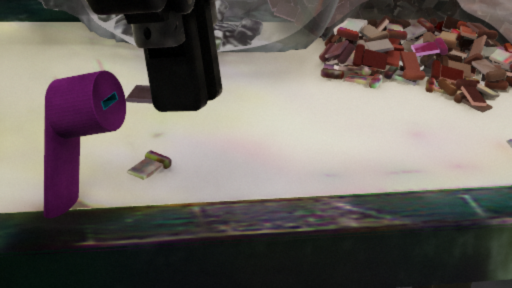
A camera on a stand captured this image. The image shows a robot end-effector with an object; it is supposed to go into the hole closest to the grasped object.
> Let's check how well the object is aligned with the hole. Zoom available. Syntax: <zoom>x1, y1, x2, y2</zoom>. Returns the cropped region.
<zoom>90, 60, 190, 160</zoom>
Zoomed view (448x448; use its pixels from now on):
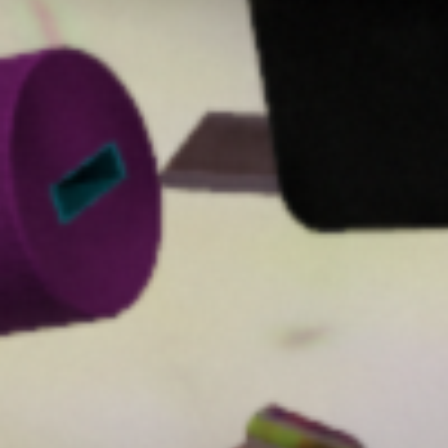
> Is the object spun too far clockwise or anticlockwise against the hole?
anticlockwise
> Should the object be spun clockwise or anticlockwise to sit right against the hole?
clockwise
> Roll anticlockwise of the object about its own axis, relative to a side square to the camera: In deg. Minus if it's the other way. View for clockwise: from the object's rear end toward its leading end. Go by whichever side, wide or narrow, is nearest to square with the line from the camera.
+35.5
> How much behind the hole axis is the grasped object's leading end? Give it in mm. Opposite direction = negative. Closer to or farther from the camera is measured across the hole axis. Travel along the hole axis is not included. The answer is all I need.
+4.7
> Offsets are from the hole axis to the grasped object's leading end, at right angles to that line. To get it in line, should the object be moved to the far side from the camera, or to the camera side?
To the camera side, 4.7 mm.
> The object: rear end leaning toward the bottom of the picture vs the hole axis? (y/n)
Yes
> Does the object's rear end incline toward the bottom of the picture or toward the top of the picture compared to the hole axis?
Down
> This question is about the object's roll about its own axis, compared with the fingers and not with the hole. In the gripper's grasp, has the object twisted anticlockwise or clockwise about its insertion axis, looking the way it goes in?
Anticlockwise
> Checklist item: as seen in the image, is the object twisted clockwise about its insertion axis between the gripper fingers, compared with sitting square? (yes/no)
No
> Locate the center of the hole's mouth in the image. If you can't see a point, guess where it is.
[88, 182]
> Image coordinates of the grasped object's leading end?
[184, 149]
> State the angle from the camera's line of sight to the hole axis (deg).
57.7
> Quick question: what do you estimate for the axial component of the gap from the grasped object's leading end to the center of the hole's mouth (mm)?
7.7
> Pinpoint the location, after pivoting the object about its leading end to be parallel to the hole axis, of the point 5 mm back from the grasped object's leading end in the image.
[231, 140]
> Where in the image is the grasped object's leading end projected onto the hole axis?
[160, 169]
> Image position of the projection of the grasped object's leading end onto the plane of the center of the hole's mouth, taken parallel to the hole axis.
[112, 161]
